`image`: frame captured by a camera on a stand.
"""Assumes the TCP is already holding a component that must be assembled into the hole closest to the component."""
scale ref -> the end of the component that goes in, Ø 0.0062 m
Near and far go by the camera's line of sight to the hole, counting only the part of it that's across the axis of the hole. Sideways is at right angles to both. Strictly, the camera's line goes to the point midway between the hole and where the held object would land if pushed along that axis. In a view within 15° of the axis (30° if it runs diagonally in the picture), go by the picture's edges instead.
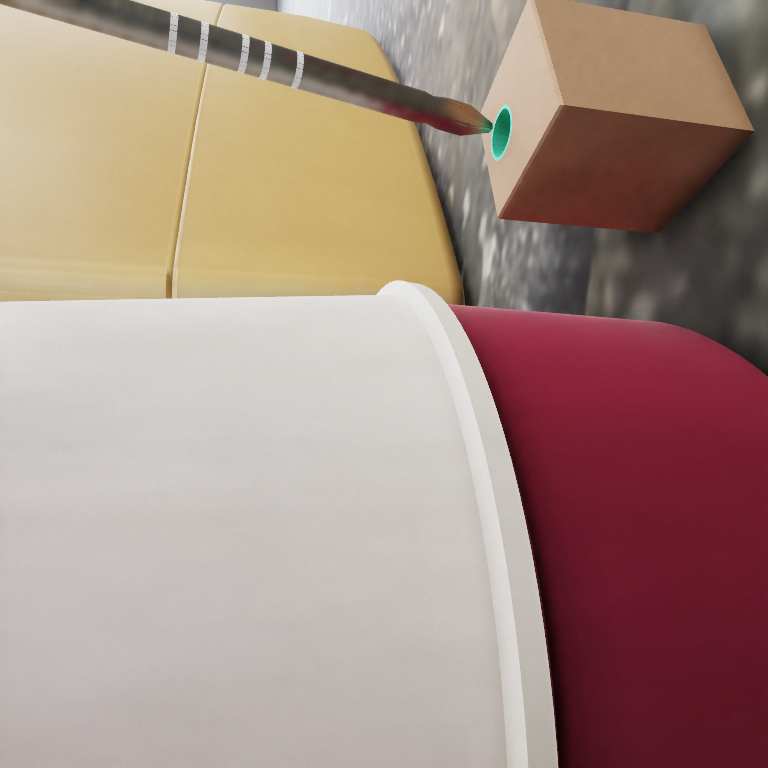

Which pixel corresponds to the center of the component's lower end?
(492, 128)
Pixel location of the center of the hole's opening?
(501, 133)
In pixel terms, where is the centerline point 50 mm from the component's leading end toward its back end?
(267, 61)
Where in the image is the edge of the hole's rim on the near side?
(509, 134)
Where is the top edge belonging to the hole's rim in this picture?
(505, 108)
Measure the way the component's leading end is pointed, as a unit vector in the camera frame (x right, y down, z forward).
[0.91, 0.07, 0.41]
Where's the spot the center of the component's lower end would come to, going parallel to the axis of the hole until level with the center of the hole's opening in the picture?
(500, 129)
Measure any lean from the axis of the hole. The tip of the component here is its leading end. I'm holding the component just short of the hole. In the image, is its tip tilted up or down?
Down
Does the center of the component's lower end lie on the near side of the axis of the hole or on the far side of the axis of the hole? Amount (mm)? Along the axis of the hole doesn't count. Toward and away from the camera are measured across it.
Far side, 0.8 mm
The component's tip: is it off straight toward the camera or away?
Away, by 10°.
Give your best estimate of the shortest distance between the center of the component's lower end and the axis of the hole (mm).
1.0 mm
